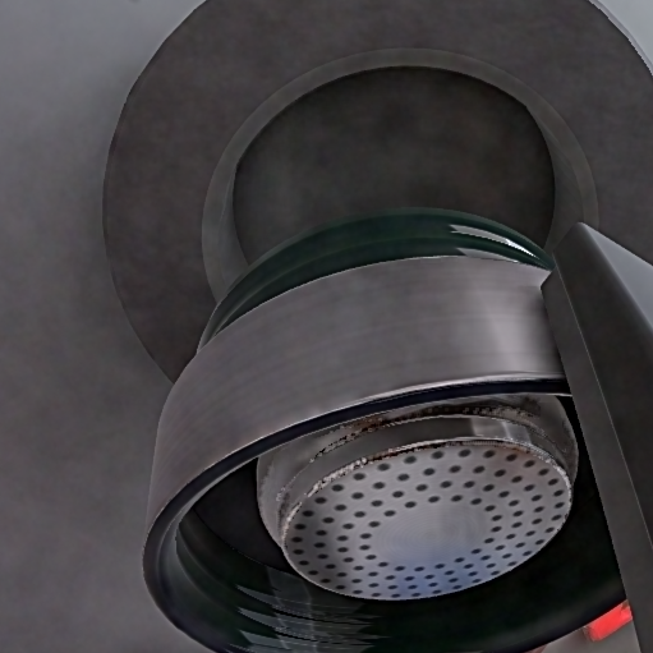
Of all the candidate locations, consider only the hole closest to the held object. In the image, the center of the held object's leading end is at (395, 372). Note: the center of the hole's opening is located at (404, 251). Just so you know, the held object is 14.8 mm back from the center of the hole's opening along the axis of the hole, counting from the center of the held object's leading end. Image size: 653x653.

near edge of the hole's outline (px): (378, 67)
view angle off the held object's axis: 44.9 degrees
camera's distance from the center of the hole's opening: 11.1 cm
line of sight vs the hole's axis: 27.2 degrees
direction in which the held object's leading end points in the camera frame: [-0.17, -0.47, 0.87]
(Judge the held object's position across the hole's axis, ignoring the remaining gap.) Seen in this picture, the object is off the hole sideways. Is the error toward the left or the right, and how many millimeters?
Toward the left, 4.5 mm
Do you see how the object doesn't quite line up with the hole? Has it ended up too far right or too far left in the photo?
It's ended up too far left.
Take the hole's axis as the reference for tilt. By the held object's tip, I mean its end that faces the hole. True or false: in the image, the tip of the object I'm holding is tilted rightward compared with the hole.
False
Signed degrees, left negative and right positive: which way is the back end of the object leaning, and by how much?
+2.9°
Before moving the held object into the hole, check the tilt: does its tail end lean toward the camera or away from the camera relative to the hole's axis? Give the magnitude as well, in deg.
away, 7.7 degrees
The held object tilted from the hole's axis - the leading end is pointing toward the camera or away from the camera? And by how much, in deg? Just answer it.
toward, 7.7 degrees
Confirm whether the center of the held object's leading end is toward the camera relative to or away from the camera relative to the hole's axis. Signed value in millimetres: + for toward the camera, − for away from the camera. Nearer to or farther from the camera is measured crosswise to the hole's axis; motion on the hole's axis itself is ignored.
-12.9
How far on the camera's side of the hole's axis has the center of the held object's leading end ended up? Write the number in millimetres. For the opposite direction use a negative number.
-12.9
